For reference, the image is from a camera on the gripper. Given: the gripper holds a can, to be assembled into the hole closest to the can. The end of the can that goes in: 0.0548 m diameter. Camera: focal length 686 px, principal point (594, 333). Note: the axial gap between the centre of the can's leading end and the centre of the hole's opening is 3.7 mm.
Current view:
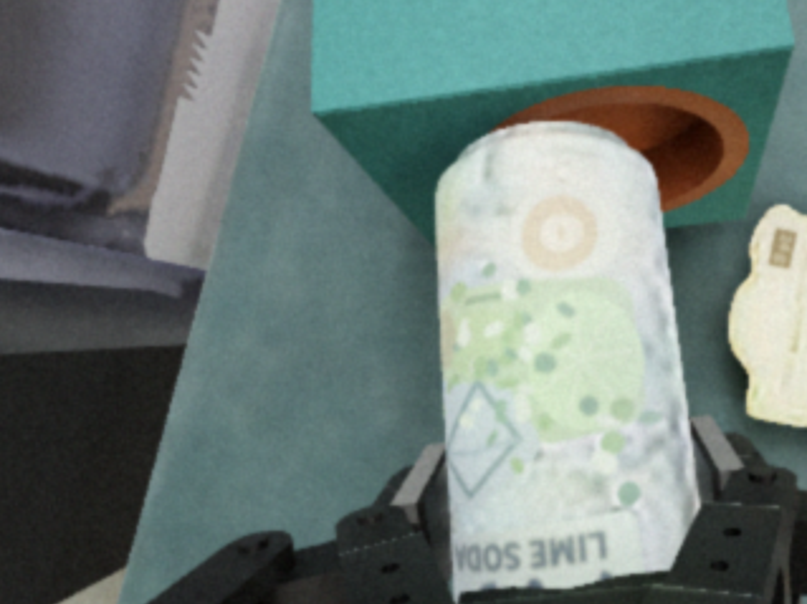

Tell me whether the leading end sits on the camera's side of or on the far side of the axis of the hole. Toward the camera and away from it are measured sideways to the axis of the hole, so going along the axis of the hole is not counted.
Camera's side
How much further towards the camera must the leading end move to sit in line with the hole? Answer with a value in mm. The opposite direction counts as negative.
-10.9
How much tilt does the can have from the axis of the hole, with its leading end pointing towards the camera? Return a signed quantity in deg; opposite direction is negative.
1
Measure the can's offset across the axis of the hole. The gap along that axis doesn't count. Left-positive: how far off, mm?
17.0 mm
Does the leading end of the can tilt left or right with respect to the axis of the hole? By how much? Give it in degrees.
Left, 1 degree
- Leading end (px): (544, 166)
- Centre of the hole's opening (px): (610, 167)
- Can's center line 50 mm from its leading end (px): (562, 359)
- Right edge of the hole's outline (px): (723, 156)
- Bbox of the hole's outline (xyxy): [496, 102, 724, 215]
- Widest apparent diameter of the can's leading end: 177 px
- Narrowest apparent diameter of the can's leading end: 85 px
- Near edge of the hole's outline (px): (610, 102)
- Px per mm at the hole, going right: 3.7
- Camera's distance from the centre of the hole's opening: 19.0 cm
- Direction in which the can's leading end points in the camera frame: [-0.10, -0.97, 0.24]
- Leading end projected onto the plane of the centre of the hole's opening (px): (543, 153)
